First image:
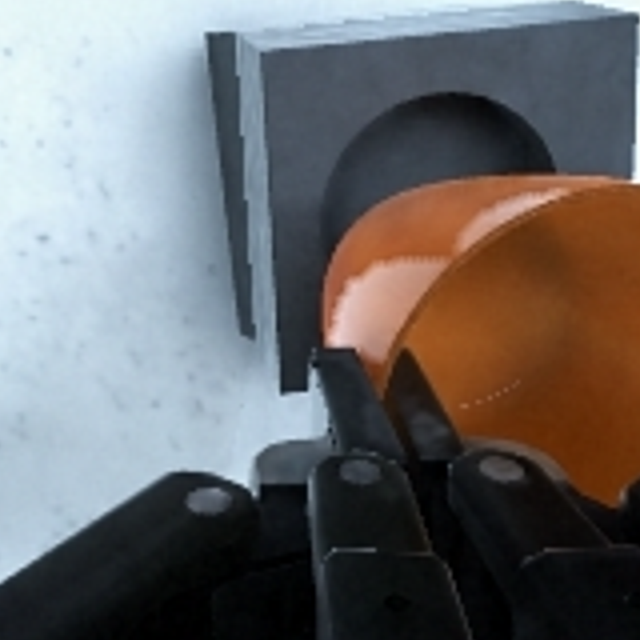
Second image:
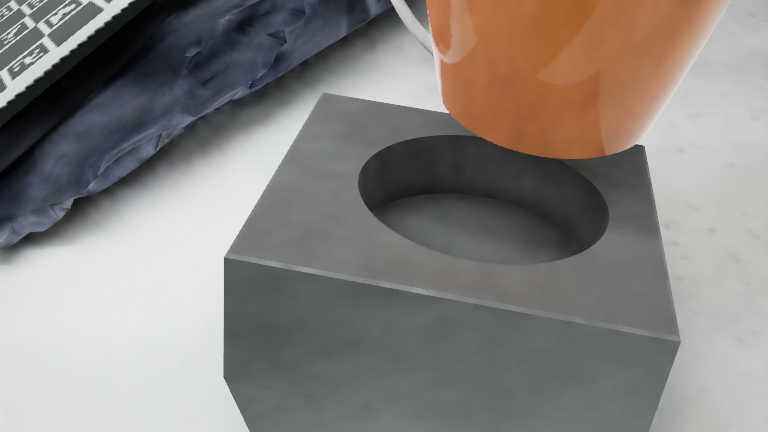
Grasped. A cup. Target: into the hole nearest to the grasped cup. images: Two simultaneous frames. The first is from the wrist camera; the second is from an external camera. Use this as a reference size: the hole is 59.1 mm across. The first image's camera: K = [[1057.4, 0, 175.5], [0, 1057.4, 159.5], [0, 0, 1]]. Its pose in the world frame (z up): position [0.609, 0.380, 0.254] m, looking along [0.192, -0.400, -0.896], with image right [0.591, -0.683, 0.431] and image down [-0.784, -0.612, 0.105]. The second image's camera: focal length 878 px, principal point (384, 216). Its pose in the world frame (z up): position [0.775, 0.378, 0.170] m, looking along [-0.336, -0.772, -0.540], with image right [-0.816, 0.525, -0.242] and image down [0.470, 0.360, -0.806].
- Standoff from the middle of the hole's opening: 20 mm
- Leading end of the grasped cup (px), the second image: (543, 103)
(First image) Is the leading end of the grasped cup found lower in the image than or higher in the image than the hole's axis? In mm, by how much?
Lower, 12 mm
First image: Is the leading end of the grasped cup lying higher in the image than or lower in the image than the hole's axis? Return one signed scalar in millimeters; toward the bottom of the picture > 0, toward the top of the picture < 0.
12
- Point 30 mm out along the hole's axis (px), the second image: (504, 73)
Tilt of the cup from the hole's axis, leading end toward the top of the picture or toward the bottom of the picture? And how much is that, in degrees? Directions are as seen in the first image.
Down, 5°
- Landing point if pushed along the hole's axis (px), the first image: (400, 264)
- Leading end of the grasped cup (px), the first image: (429, 294)
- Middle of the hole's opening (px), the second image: (483, 192)
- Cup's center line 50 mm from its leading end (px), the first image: (531, 373)
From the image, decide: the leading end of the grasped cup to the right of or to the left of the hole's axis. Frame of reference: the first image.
Left
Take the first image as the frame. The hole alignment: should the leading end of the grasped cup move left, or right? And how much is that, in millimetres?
Right, 9 mm
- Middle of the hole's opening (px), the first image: (441, 214)
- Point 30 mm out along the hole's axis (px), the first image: (493, 256)
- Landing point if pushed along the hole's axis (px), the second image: (528, 177)
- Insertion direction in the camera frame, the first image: [-0.12, -0.24, 0.96]
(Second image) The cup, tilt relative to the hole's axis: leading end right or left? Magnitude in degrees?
0°
